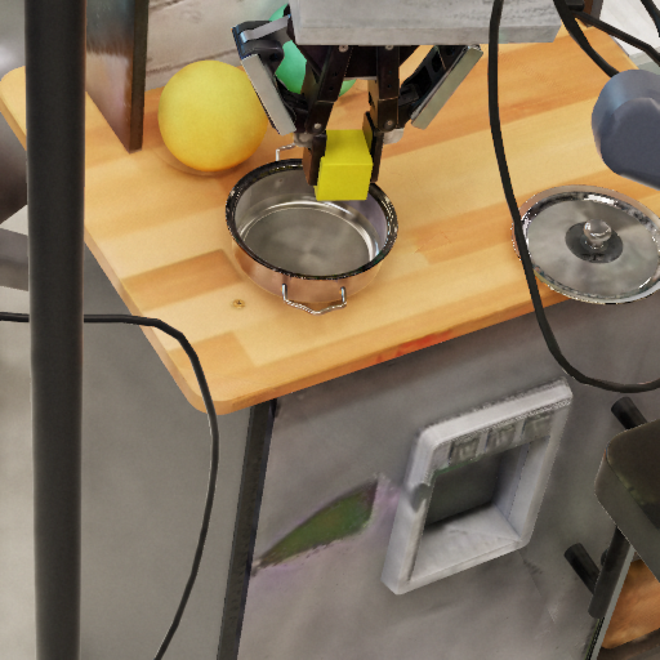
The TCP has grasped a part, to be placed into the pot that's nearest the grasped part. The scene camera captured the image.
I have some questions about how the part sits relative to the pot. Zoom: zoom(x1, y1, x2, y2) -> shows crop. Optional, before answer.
zoom(130, 10, 510, 390)
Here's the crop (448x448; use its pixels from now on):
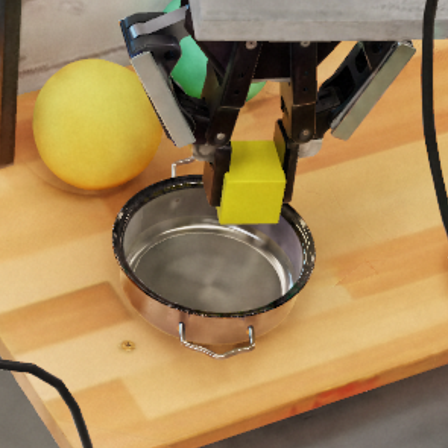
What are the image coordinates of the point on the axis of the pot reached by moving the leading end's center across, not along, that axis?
[218, 216]
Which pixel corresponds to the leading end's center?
[244, 203]
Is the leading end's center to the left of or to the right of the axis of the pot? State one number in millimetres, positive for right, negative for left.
+12
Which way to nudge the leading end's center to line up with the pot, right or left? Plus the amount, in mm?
left, 12 mm
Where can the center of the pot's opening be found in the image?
[214, 243]
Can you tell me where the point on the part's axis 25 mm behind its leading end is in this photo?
[251, 166]
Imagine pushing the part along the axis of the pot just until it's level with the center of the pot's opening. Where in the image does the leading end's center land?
[240, 231]
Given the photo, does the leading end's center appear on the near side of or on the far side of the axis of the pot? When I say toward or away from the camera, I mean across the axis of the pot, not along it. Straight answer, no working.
far side
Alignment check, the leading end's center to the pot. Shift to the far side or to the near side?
near side
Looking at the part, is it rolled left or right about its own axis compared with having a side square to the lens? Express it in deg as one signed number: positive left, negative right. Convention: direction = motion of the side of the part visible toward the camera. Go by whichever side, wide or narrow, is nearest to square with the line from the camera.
-15
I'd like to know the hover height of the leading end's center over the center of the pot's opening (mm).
19 mm
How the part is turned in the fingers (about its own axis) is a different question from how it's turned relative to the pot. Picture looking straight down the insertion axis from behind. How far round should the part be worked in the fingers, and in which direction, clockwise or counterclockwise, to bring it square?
3° counterclockwise
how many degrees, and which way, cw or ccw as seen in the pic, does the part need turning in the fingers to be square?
3° ccw
